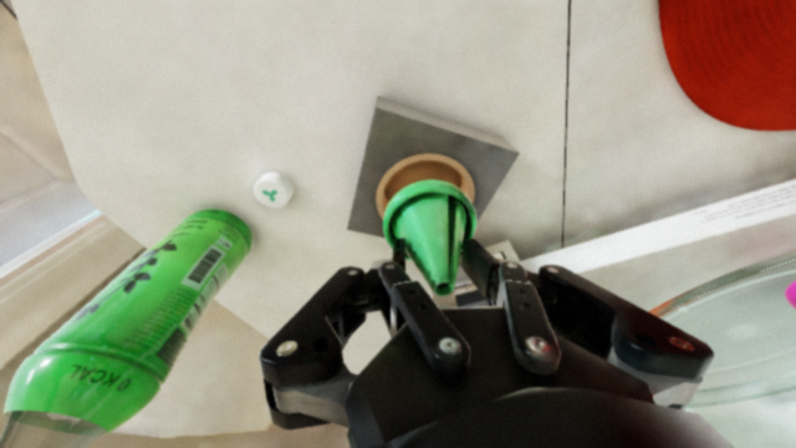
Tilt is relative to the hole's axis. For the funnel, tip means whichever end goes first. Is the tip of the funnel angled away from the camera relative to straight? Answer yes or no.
yes
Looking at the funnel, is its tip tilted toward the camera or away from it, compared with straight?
away
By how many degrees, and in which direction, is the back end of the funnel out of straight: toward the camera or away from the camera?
4°, toward the camera
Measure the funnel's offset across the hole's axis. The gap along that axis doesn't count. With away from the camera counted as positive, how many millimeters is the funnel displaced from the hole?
6.2 mm
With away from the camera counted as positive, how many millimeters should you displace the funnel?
-6.2 mm
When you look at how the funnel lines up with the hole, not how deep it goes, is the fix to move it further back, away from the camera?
No
